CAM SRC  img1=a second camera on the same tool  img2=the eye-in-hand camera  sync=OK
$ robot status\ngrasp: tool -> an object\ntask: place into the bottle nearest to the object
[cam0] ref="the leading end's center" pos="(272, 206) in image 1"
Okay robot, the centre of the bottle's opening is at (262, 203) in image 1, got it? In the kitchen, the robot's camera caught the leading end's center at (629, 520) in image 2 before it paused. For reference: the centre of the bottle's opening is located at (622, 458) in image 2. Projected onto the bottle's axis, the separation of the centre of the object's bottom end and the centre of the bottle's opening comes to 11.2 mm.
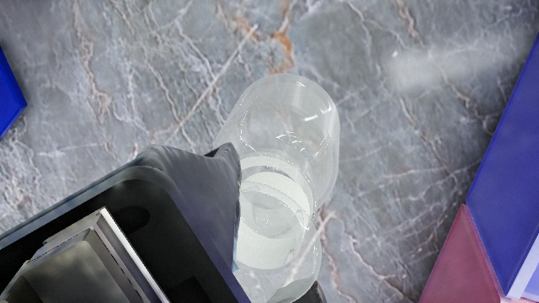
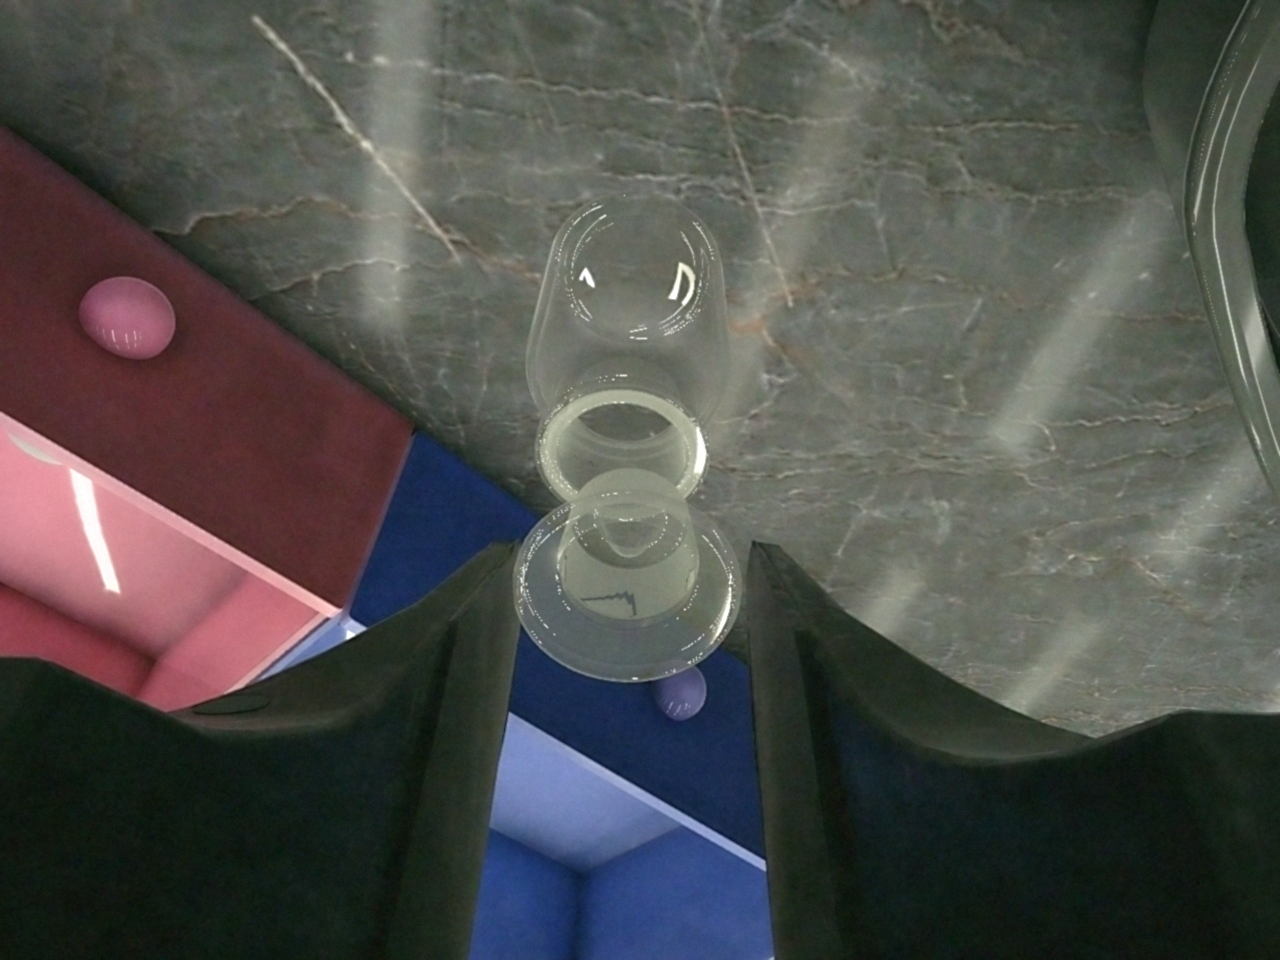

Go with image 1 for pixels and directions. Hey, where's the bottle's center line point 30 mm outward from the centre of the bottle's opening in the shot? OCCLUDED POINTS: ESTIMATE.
(248, 251)
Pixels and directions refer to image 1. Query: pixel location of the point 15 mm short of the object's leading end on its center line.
(257, 233)
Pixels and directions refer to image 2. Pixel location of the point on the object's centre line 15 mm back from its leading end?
(628, 566)
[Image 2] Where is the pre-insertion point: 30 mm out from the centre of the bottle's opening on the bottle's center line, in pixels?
(615, 568)
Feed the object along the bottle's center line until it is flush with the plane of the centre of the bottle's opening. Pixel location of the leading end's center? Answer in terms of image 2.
(631, 482)
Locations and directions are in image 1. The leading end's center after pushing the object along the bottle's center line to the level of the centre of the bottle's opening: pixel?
(276, 190)
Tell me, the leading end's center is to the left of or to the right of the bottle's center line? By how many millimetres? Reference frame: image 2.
2 mm right
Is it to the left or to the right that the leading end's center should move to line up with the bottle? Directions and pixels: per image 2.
left
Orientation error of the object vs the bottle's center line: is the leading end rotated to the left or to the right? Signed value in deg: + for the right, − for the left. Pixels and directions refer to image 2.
0
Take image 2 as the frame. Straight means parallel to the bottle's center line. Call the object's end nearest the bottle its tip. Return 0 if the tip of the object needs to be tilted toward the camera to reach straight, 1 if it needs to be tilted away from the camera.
0
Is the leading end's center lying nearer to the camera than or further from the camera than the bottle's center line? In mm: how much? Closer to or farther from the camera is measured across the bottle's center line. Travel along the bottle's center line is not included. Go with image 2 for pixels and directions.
6 mm further
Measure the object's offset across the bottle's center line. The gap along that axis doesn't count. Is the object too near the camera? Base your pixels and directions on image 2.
No
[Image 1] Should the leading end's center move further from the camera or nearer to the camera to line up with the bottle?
further
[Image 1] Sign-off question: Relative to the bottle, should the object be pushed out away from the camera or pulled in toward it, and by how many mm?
Out away from the camera, 5 mm
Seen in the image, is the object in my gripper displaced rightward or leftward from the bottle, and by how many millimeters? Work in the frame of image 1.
Rightward, 3 mm
